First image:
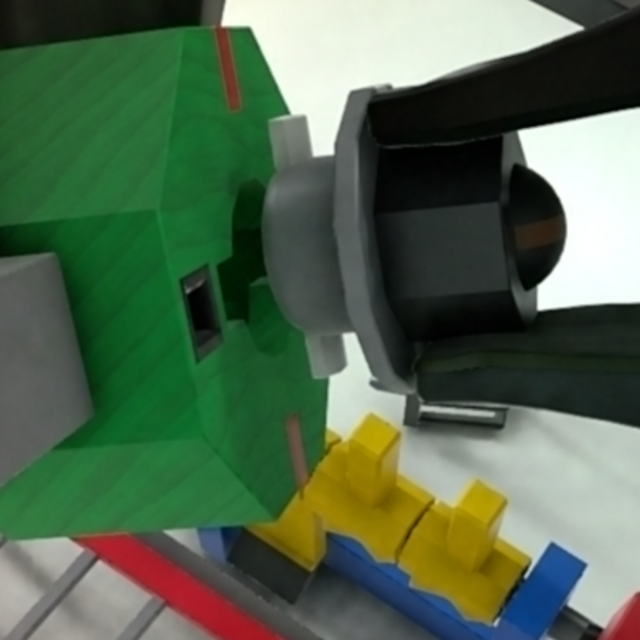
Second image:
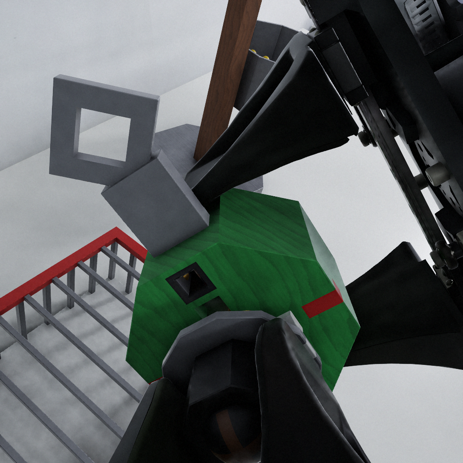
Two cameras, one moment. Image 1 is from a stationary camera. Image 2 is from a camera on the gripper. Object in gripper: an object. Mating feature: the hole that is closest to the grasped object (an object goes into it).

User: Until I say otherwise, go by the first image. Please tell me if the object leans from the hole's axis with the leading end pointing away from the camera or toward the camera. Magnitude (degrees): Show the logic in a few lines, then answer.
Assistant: Leading end at (291, 249)
30 mm back along its center line: (506, 229)
If it were straight, that would be at (508, 227)
The difference has a component of 1.6 px toward the camera
At about 0.84 px/mm, that's 1.6 / 0.84 = 1.9 mm
Its rear end leans asin(1.9 / 30) = 4° that way, so its leading end points away from the camera
Final answer: away, 4°

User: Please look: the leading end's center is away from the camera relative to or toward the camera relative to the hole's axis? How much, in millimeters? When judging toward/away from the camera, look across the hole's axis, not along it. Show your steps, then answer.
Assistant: The first image: leading end at (291, 249), hole at (263, 269)
The second image: leading end at (242, 343), hole at (240, 344)
Let g be the gap along the axis, d the offset away from the first image's camera, and s the offset downward in the first image
s ≈ -2.3 mm
In the first image it looks 4.1 mm out along the axis: 0.95 g + 0.31 d = 4.1
In the second image it looks -0.1 mm out along the axis: 0.66 g + 0.7 d + 0.27 s = -0.1
Solving: g = 5.9 mm, d = -4.8 mm
Final answer: toward, 4.8 mm
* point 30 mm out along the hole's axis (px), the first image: (472, 247)
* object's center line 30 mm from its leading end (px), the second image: (241, 426)
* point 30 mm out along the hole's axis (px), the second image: (243, 426)
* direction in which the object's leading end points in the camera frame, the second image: [0.03, -0.42, 0.91]
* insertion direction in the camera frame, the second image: [-0.01, -0.47, 0.88]
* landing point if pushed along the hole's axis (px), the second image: (241, 330)
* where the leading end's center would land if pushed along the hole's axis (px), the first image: (250, 253)

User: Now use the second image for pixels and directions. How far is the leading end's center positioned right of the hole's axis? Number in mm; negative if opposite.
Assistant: 0.4
